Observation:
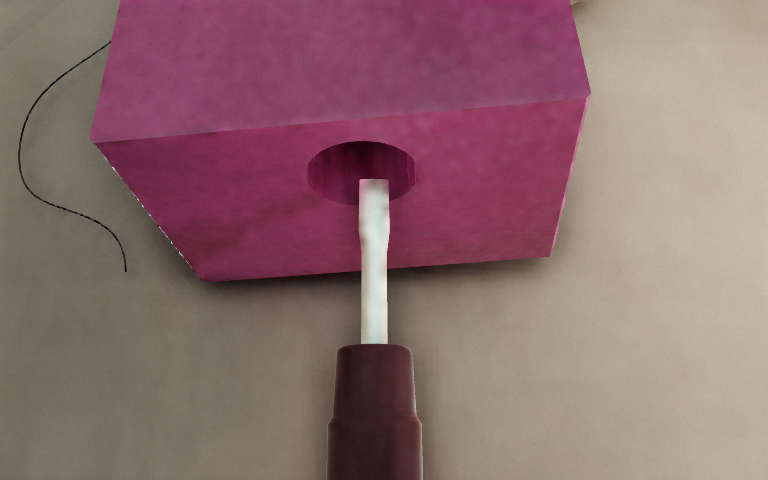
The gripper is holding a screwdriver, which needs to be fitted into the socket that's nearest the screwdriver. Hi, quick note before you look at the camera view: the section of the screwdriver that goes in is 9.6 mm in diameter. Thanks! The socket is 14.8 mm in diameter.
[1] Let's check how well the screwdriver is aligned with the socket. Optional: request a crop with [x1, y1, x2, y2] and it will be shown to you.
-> [180, 70, 510, 400]
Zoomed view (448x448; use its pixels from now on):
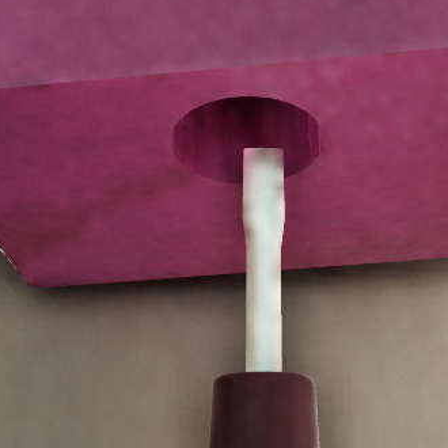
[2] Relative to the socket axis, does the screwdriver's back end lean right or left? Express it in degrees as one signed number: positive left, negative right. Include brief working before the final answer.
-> Leading end at (263, 149)
20 mm back along its center line: (263, 355)
If it were straight, that would be at (268, 341)
The difference has a component of 4.8 px left
At about 11.31 px/mm, that's 4.8 / 11.31 = 0.4 mm
Its back end leans asin(0.4 / 20) = 1° that way, so its leading end points right
Answer: +1
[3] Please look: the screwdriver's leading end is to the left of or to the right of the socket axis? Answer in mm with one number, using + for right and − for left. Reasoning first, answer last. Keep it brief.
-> Leading end at (263, 149), socket at (247, 143)
Gap along the axis ≈ 0.5 mm
Pushed straight in, it lands at (263, 144)
Its miss has a component of 15.8 px right
Scale that way ≈ 10.32 px/mm
Offset = 15.8 / 10.32 = 1.5 mm
Answer: +1.5
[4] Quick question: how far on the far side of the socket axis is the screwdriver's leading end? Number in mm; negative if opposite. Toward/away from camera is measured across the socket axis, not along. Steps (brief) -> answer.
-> Leading end at (263, 149), socket at (247, 143)
Gap along the axis ≈ 0.5 mm
Pushed straight in, it lands at (263, 144)
Its miss has a component of 1.6 px to the far side
Scale that way ≈ 5.88 px/mm
Offset = 1.6 / 5.88 = 0.3 mm
Answer: +0.3
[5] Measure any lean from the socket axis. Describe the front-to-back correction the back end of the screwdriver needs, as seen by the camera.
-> Leaning toward the camera
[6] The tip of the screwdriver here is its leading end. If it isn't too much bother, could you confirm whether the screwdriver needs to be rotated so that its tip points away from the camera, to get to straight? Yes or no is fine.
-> Yes
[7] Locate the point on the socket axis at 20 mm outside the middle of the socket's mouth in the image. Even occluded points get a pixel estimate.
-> (250, 334)
